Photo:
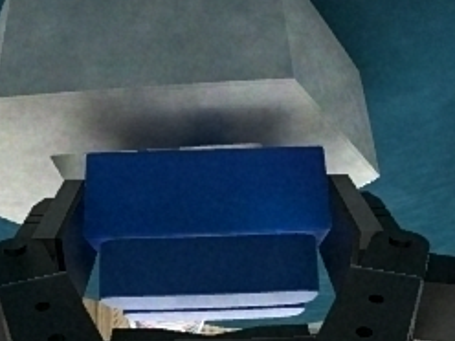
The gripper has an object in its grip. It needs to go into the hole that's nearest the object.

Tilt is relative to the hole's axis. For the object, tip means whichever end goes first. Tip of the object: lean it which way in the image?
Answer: Left
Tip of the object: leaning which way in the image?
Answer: Right
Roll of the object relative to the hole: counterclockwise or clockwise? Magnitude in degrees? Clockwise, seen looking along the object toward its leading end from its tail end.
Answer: 0 degrees
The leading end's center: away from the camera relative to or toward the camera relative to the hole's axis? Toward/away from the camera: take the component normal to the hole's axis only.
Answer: Toward
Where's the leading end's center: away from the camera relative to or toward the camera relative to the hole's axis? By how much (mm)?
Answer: 24.8 mm toward
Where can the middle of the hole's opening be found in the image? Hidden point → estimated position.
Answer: x=164, y=191
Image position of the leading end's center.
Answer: x=207, y=186
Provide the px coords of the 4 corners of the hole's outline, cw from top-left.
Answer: x=49, y=155, x=262, y=142, x=252, y=218, x=92, y=227
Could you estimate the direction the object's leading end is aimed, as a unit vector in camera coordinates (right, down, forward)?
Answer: [-0.04, -0.93, 0.36]
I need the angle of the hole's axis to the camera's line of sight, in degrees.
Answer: 67
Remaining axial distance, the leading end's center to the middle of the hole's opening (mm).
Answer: 9.4 mm
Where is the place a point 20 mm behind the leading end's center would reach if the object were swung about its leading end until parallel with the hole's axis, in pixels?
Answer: x=211, y=251
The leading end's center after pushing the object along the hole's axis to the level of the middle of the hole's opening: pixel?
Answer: x=205, y=158
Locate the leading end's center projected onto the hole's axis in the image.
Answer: x=164, y=217
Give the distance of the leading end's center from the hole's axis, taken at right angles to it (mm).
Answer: 28.4
